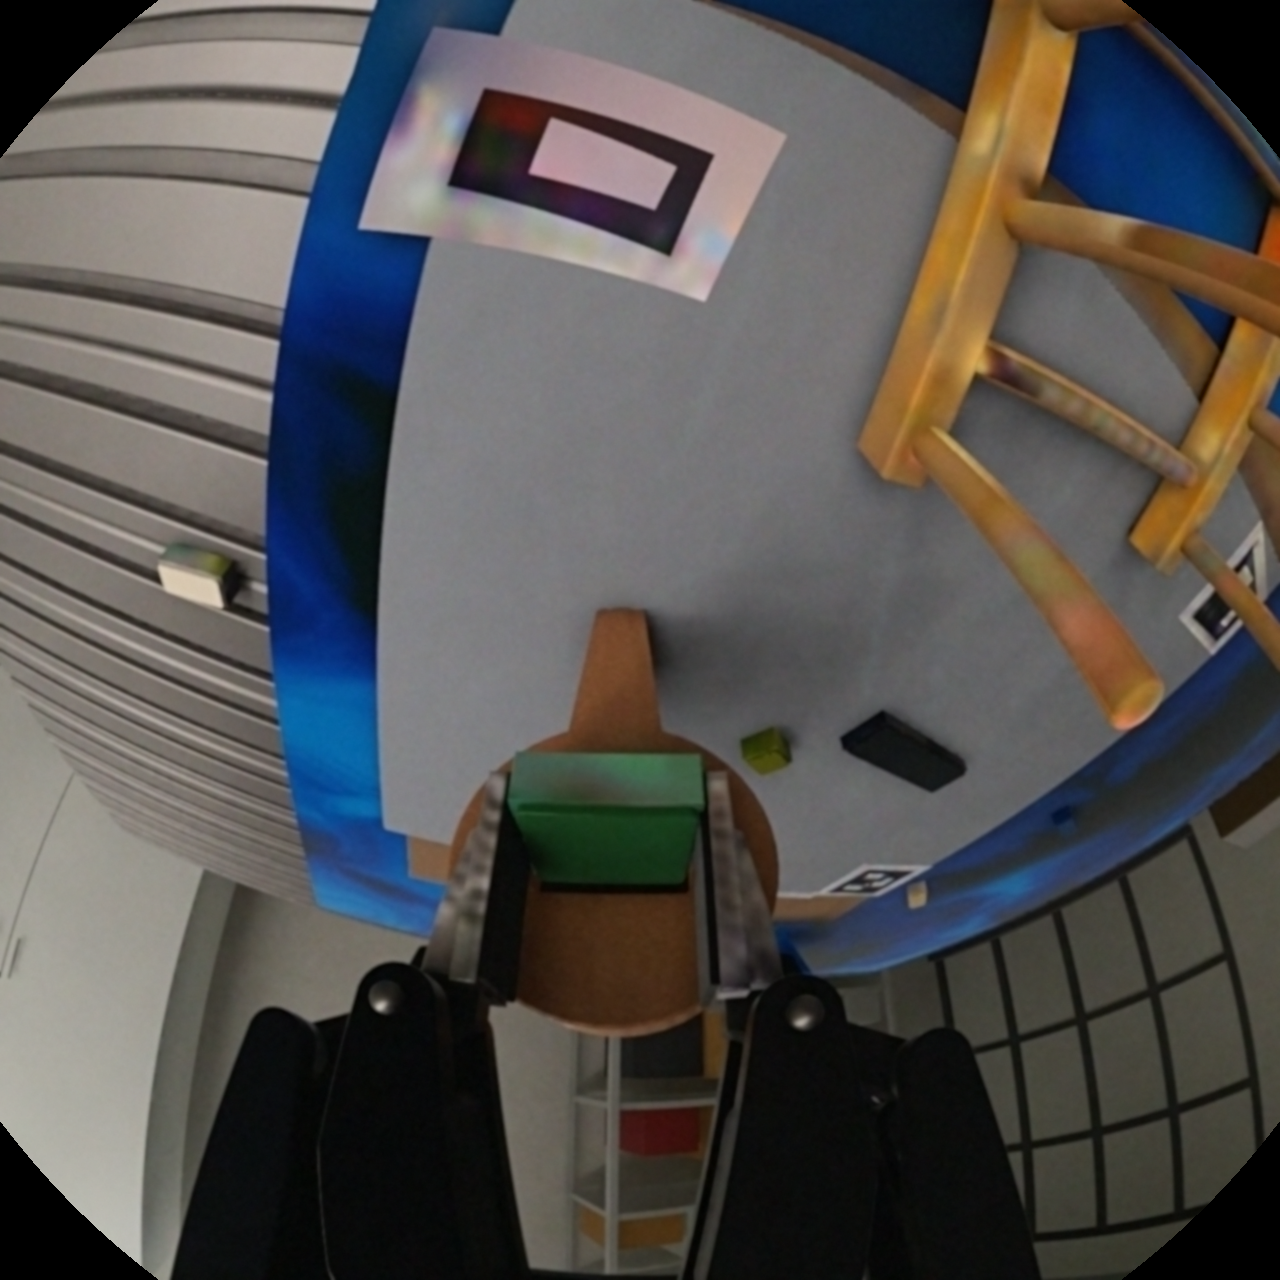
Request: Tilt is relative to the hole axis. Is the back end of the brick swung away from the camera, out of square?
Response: Yes
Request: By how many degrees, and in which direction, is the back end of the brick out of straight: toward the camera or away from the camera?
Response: 2°, away from the camera
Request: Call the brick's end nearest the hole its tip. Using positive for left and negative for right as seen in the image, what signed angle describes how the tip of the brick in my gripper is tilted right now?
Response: 3°
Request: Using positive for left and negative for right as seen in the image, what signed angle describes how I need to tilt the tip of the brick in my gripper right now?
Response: -3°
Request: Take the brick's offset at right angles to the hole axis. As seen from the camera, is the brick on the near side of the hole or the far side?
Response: near
